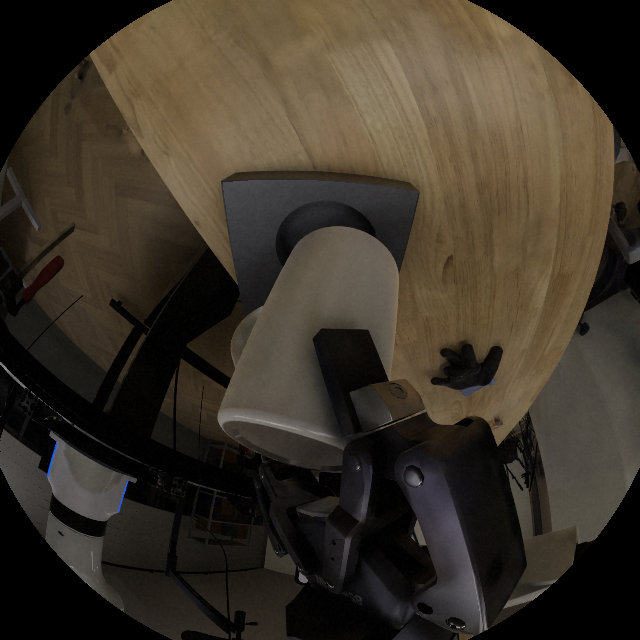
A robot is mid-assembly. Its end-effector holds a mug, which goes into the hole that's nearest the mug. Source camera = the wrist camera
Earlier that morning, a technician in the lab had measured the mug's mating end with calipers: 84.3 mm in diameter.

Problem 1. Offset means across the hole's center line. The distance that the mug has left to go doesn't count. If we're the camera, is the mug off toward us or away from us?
away from us
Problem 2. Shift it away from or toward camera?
Toward
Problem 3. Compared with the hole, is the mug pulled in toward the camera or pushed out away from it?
Pushed out
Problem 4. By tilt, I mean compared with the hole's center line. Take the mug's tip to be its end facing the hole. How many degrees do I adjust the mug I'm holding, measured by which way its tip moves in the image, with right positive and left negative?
-8.8°
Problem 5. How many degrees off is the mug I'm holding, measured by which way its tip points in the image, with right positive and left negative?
8.8°
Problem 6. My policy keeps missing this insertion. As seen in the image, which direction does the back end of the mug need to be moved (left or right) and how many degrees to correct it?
Right, 8.8 degrees
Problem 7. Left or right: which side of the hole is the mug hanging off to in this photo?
right
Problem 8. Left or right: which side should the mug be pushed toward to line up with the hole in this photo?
left
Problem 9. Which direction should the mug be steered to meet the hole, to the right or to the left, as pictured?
It should be steered to the left.
